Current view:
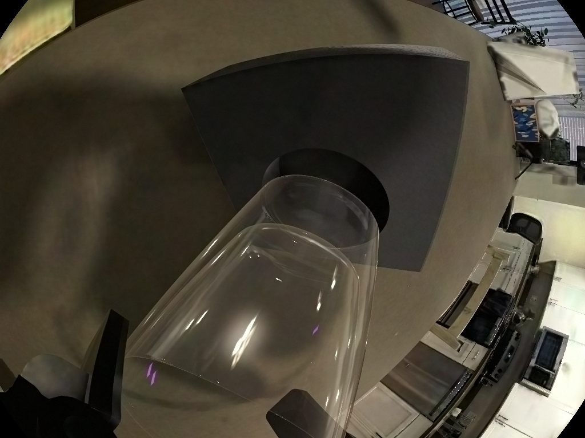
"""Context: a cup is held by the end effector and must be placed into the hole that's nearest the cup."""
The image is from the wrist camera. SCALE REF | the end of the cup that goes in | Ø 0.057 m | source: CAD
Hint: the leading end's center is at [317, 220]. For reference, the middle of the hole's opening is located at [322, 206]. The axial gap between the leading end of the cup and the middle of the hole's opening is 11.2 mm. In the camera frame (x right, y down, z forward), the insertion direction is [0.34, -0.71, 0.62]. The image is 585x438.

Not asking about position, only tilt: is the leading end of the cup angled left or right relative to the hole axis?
Right
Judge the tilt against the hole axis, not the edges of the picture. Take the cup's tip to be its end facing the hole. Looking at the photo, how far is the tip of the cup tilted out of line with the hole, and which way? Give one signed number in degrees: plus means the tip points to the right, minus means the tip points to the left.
3°
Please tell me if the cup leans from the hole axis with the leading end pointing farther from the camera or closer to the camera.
Closer
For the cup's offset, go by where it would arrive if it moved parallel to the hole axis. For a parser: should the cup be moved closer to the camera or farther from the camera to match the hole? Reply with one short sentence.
It should be moved farther from the camera.
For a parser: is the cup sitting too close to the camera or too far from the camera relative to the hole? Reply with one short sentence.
It is too close to the camera.
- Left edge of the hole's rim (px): [262, 183]
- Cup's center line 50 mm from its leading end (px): [262, 338]
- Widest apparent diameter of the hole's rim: 131 px
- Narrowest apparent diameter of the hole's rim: 93 px
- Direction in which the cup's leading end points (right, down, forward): [0.40, -0.77, 0.50]
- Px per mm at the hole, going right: 2.3
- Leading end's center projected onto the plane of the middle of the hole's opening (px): [324, 201]
